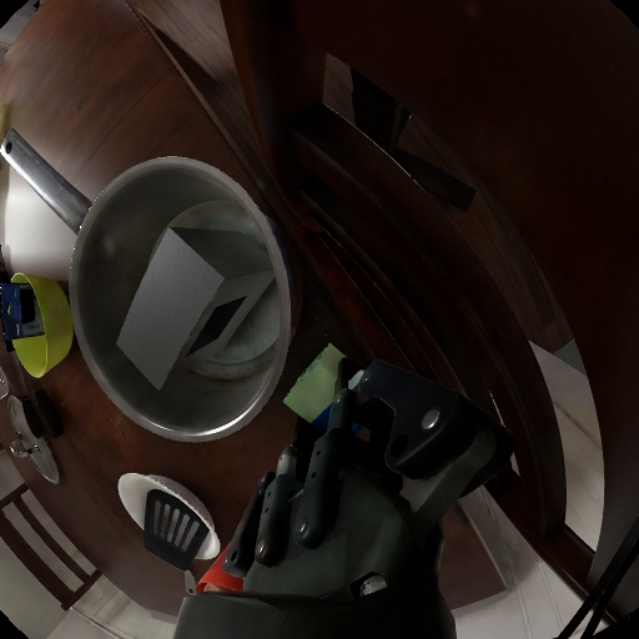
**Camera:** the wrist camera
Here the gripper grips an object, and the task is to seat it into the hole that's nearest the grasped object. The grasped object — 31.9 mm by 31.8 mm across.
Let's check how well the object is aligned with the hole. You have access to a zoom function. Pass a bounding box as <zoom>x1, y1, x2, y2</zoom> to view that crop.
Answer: <zoom>140, 210, 370, 440</zoom>
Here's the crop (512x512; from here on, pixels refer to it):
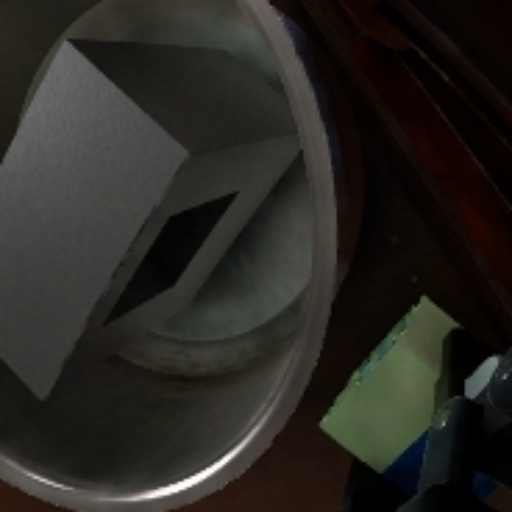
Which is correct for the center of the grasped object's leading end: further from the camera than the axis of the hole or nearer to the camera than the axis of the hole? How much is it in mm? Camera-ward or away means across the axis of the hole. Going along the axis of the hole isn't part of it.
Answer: Hard to tell from this view: somewhere between 5.0 mm nearer and 7.0 mm further. A closer look or another angle would help.
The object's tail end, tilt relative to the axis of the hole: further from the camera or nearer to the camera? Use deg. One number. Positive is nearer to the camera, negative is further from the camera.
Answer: 0
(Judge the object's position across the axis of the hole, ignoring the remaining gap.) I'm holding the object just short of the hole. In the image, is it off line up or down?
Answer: up
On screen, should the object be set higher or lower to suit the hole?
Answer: lower
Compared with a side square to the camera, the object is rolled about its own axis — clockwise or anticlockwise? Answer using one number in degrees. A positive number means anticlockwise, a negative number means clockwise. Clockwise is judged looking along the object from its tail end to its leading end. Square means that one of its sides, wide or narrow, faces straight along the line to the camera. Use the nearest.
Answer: 29
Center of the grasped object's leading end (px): [373, 358]
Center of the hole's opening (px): [172, 255]
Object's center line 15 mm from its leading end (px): [418, 395]
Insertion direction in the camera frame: [-0.76, -0.65, 0.00]
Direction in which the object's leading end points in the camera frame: [-0.77, -0.64, 0.00]
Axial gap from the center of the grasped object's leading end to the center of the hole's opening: 54.8 mm
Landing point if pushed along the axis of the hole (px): [211, 217]
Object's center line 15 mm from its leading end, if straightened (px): [418, 396]
